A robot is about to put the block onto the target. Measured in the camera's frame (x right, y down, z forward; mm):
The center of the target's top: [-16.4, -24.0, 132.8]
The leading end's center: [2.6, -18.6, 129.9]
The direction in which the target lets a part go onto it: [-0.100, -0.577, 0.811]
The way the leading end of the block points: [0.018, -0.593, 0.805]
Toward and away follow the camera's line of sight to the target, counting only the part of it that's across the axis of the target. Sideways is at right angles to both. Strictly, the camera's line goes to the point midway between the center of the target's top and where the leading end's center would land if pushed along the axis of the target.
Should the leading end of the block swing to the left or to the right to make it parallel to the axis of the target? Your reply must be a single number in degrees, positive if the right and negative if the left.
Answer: -7

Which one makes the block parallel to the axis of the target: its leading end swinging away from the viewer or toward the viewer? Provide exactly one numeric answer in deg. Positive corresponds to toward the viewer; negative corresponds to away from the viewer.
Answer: 0

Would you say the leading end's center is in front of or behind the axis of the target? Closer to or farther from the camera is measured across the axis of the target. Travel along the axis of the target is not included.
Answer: behind

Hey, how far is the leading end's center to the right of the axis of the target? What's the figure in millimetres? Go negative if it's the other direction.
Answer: 18
